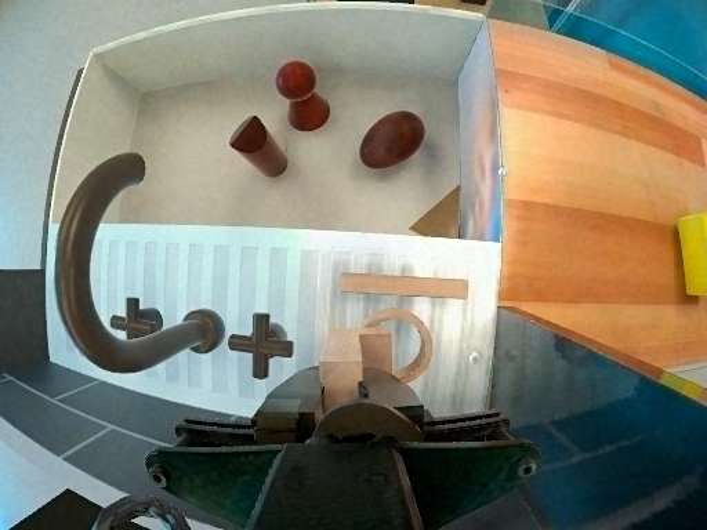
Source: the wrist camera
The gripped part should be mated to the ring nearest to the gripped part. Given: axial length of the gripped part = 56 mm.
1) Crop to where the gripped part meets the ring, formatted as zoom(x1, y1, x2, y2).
zoom(210, 220, 490, 500)
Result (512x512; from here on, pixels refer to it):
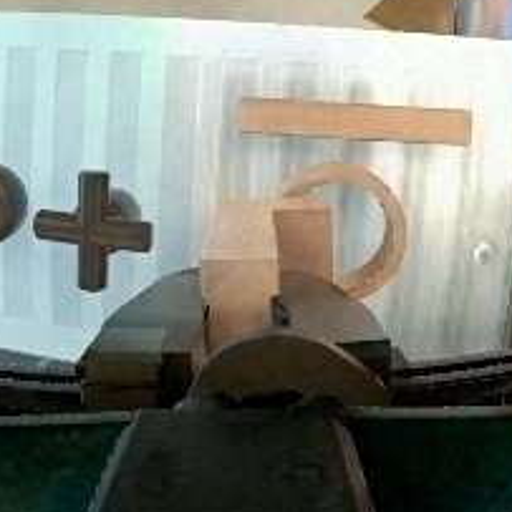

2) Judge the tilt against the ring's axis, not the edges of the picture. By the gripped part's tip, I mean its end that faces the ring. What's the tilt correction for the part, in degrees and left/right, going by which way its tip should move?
4° right

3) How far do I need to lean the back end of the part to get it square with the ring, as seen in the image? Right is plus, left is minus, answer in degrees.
-4°

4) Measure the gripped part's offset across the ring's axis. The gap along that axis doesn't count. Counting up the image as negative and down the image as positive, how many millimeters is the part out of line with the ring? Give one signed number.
+2.3 mm

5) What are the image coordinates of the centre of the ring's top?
x=337, y=237

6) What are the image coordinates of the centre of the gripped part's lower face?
x=272, y=247

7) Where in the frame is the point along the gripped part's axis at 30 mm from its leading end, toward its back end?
x=276, y=283

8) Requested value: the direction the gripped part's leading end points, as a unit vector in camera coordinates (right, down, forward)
[-0.02, -0.01, 1.00]

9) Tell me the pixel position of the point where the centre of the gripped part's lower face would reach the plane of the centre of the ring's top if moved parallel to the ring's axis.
x=273, y=245

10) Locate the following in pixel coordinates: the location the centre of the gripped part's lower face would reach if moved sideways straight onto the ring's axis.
x=337, y=239
